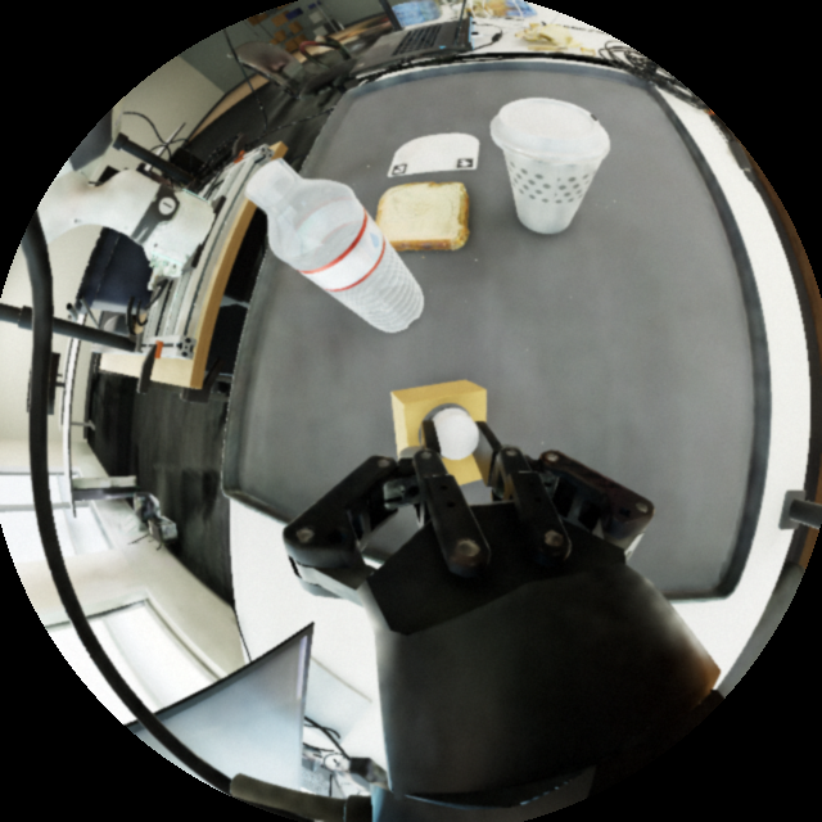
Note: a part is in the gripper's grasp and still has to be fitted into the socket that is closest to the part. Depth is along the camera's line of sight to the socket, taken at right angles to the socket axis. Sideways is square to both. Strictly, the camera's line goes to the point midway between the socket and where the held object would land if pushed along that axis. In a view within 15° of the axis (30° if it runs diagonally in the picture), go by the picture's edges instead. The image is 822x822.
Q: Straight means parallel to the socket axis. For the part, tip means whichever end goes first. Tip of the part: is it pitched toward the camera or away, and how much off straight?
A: Away, 16°
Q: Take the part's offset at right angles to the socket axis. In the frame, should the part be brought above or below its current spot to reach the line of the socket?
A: Below
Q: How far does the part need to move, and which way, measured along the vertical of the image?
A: 3 mm toward the bottom
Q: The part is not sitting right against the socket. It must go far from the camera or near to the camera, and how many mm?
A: Far from the camera, by 7 mm.
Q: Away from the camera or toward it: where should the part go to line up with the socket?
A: Away from it
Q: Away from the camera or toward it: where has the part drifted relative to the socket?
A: Toward it
